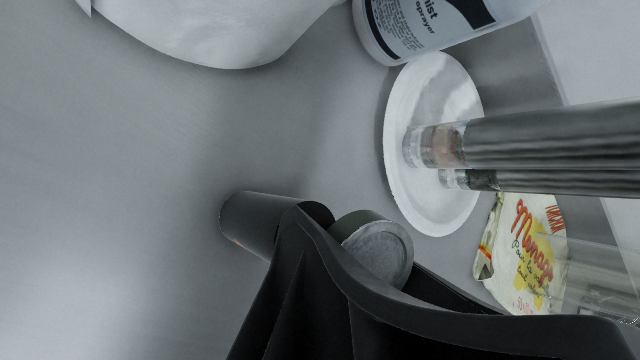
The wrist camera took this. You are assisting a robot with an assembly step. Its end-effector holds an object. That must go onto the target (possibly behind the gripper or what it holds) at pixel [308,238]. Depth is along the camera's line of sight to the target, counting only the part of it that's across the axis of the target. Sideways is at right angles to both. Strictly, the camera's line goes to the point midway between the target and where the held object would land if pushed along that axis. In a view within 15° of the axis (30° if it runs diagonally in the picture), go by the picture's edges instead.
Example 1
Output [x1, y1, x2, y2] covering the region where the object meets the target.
[230, 150, 420, 340]
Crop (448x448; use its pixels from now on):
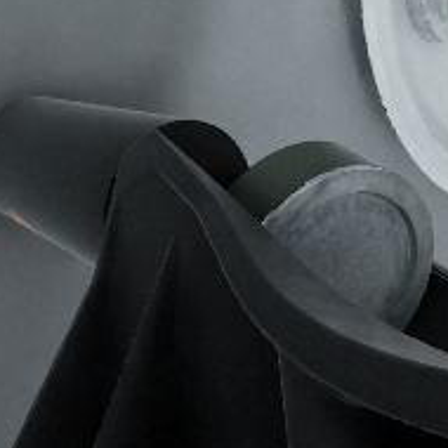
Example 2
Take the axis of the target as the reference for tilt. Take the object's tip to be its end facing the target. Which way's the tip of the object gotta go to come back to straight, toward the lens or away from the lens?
Toward
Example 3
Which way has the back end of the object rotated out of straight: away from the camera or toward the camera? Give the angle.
Toward the camera, 4°
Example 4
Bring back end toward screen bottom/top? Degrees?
Toward screen top, 15°
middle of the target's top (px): (184, 209)
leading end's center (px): (297, 246)
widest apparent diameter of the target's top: 184 px
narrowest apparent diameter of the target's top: 145 px
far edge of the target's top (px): (248, 231)
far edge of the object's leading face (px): (370, 274)
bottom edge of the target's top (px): (153, 299)
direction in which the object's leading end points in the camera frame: [-0.44, -0.24, 0.86]
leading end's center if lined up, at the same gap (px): (297, 248)
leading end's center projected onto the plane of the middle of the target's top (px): (185, 207)
